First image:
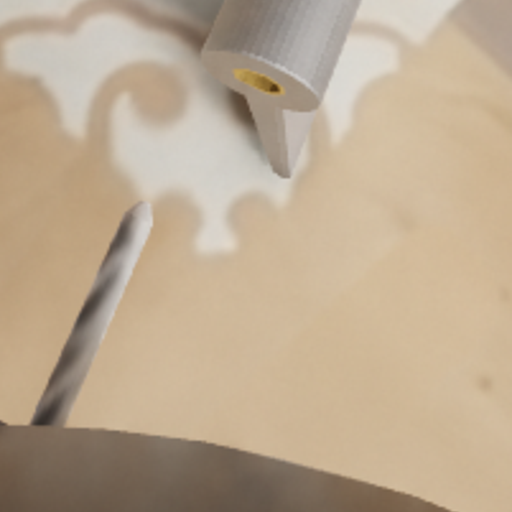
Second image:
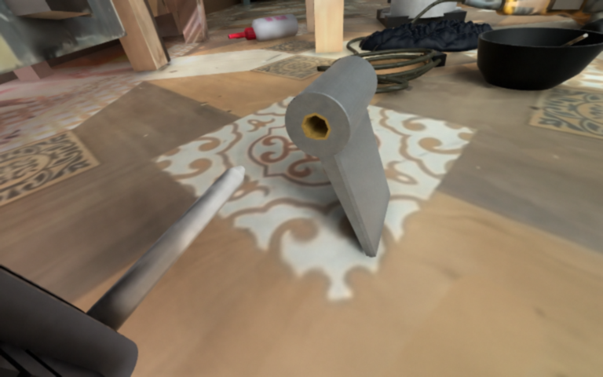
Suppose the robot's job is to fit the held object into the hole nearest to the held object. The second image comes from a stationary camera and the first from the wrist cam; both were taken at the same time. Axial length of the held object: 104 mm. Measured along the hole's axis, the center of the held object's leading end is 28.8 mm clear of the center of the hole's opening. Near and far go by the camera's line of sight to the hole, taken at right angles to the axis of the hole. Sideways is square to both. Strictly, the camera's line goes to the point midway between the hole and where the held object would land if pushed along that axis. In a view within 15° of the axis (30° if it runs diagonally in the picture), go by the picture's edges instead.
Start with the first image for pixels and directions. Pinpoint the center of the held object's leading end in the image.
(145, 202)

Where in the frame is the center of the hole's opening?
(258, 82)

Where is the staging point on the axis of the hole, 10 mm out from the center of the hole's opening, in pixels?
(238, 131)

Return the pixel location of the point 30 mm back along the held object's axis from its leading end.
(69, 374)

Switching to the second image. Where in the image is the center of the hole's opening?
(315, 127)

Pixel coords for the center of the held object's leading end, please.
(241, 168)

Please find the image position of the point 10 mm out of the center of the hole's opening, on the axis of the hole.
(304, 142)

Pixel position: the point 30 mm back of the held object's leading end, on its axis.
(153, 265)

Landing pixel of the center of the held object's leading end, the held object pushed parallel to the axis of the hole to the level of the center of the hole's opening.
(288, 122)

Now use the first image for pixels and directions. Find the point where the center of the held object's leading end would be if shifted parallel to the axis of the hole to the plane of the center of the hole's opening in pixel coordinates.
(210, 56)

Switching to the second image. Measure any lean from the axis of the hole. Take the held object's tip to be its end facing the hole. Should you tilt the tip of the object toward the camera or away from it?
away

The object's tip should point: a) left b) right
b

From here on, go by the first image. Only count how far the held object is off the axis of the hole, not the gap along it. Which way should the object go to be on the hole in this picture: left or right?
right

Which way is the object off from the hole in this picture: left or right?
left
